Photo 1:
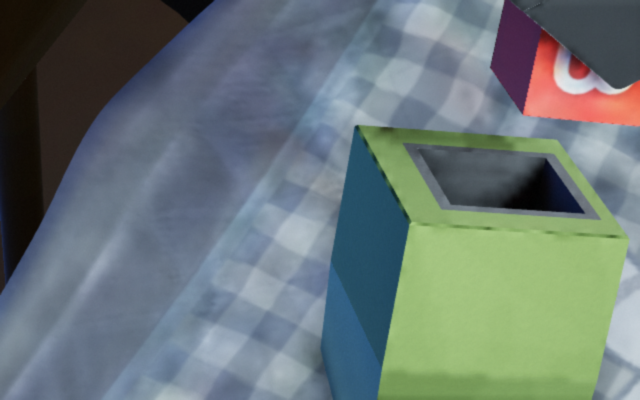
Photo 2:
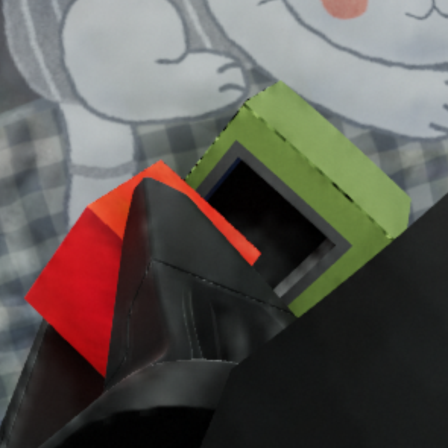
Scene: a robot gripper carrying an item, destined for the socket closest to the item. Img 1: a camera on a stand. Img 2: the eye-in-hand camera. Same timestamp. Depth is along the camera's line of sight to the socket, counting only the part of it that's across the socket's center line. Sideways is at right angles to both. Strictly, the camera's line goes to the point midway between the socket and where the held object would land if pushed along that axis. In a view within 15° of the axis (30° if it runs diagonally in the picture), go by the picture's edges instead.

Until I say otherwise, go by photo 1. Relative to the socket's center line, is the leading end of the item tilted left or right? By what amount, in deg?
0.7 deg left
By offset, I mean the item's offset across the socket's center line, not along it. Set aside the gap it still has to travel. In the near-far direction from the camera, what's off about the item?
It's too far from the camera.
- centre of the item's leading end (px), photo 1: (566, 97)
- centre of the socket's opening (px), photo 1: (499, 180)
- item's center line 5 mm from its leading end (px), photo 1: (571, 77)
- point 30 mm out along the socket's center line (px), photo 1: (524, 61)
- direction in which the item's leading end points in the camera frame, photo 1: [-0.17, 0.91, 0.38]
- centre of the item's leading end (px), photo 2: (174, 247)
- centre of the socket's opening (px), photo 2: (248, 242)
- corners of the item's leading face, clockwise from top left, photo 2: (161, 159), (261, 252), (185, 326), (97, 243)
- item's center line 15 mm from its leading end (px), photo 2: (143, 276)
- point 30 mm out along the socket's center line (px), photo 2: (205, 298)
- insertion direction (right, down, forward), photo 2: [0.46, -0.37, 0.80]
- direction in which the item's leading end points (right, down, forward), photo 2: [0.47, -0.37, 0.80]
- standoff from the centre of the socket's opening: 21 mm
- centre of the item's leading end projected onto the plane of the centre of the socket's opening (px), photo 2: (207, 214)
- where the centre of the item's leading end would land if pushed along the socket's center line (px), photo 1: (548, 180)
